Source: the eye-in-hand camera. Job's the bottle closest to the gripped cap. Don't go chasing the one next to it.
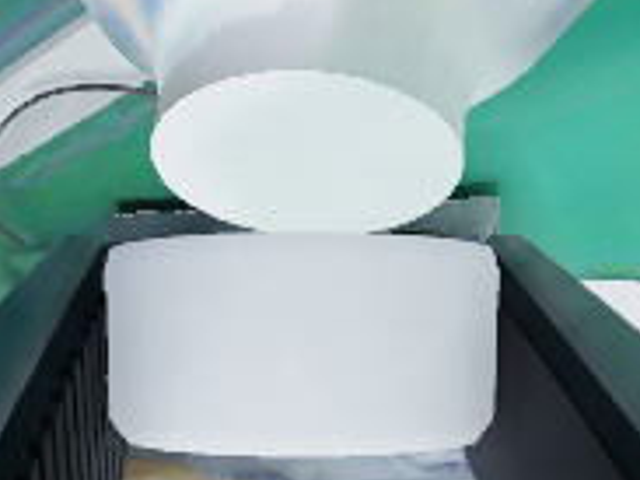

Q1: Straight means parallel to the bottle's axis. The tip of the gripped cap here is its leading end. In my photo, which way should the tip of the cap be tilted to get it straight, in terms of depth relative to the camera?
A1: Away from the camera

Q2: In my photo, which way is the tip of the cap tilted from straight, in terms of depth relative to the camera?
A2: Toward the camera

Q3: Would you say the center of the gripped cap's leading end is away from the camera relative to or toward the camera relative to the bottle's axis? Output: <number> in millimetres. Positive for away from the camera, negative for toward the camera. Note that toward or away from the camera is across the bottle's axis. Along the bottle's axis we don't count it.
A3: -0.2

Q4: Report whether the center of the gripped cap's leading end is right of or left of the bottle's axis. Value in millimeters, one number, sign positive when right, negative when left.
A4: 0.0

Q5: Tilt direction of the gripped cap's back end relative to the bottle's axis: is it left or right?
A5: Right

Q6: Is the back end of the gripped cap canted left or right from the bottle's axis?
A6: Right
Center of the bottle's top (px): [306, 163]
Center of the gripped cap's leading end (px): [301, 252]
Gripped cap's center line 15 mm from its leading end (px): [301, 416]
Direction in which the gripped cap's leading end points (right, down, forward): [0.00, -1.00, 0.00]
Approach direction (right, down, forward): [0.06, -0.93, 0.37]
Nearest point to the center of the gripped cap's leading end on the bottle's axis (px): [300, 253]
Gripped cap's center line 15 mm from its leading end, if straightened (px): [291, 408]
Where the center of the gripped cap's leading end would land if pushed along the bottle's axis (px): [306, 162]
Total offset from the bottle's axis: 0.2 mm
